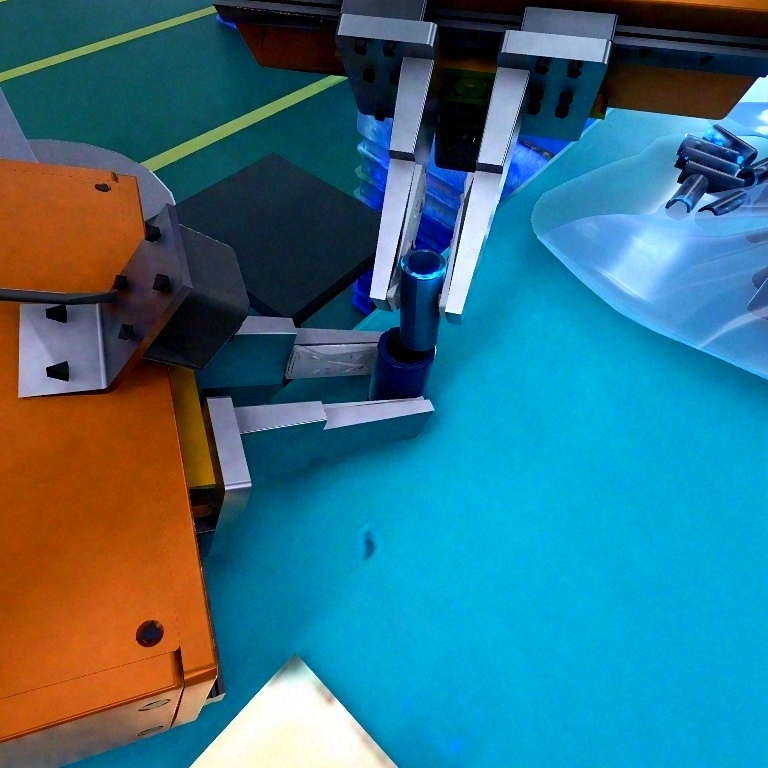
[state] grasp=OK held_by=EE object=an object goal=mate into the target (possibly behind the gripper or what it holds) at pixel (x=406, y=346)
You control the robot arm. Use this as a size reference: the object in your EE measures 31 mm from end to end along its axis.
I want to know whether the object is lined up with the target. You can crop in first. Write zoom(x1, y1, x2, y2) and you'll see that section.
zoom(320, 220, 490, 390)
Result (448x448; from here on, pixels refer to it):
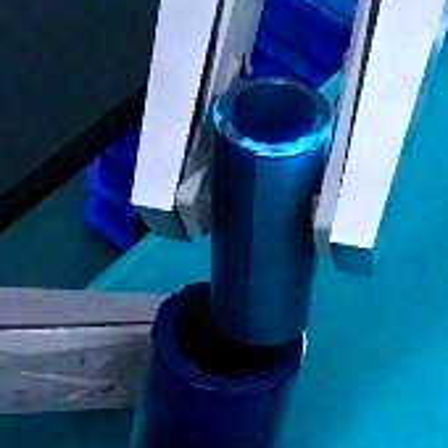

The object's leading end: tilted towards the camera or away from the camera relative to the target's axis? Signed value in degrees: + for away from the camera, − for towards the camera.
+2

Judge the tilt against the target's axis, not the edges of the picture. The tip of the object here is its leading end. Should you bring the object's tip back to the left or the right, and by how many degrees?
The left, 6°

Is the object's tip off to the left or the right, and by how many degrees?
The right, 6°

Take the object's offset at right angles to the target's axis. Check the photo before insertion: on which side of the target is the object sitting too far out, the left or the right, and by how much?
The right, 3.2 mm

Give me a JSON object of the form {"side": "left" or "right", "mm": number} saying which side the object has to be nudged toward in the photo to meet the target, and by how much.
{"side": "left", "mm": 3.2}

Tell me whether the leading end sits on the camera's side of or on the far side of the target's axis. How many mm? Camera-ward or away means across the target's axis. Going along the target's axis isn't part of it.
far side, 2.9 mm
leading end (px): (261, 308)
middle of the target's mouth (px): (229, 332)
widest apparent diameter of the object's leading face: 104 px
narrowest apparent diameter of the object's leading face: 79 px
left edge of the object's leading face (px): (210, 301)
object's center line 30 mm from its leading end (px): (272, 120)
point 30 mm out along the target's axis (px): (267, 147)
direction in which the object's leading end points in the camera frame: [0.02, 0.58, 0.81]
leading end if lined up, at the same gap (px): (231, 321)
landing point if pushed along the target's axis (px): (259, 320)
